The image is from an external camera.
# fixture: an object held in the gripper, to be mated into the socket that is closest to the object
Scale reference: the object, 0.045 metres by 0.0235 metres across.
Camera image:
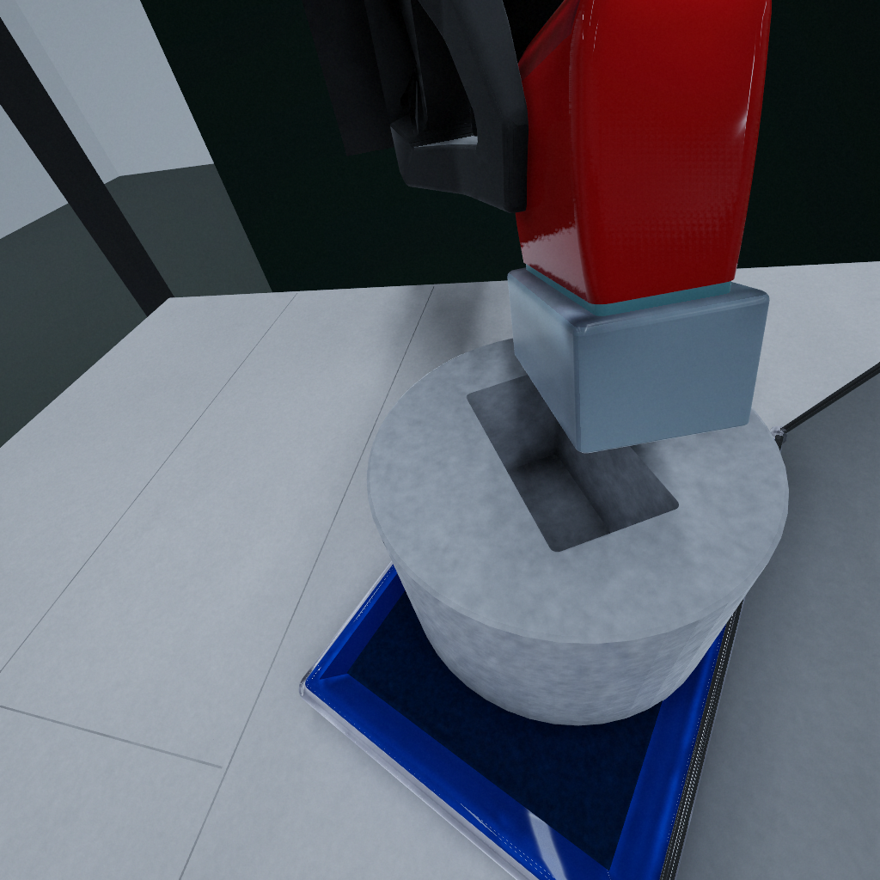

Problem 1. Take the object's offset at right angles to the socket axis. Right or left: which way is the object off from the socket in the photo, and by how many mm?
Right, 7.8 mm
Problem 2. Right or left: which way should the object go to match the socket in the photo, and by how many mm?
Left, 7.8 mm
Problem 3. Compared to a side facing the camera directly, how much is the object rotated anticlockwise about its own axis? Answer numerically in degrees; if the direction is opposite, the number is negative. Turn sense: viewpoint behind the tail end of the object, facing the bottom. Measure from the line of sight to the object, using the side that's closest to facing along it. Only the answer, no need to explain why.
+20
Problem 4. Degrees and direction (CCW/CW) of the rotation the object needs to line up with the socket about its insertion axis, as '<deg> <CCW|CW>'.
11 CCW
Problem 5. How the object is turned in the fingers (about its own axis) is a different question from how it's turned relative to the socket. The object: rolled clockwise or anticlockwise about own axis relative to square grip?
anticlockwise
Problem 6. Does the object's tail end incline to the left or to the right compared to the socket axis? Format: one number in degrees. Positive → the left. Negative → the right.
+5
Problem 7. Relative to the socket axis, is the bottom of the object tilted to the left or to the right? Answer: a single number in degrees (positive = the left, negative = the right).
-5
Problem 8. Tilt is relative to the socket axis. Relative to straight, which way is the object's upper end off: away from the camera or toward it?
Its upper end is off away from the camera.
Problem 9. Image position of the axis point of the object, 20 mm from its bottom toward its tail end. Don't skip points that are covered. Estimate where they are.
(604, 263)
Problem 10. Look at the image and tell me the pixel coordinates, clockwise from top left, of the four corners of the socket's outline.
(464, 395), (558, 364), (682, 506), (553, 554)
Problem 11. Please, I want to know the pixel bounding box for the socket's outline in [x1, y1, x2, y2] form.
[464, 364, 682, 554]
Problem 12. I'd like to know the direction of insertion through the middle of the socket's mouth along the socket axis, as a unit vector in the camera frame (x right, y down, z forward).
[0.16, 0.69, 0.71]
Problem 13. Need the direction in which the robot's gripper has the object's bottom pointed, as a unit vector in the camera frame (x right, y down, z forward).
[0.17, 0.86, 0.48]
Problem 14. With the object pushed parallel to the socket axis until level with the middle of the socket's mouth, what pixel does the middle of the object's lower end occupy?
(596, 441)
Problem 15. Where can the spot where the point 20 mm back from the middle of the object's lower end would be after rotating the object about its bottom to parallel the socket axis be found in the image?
(616, 275)
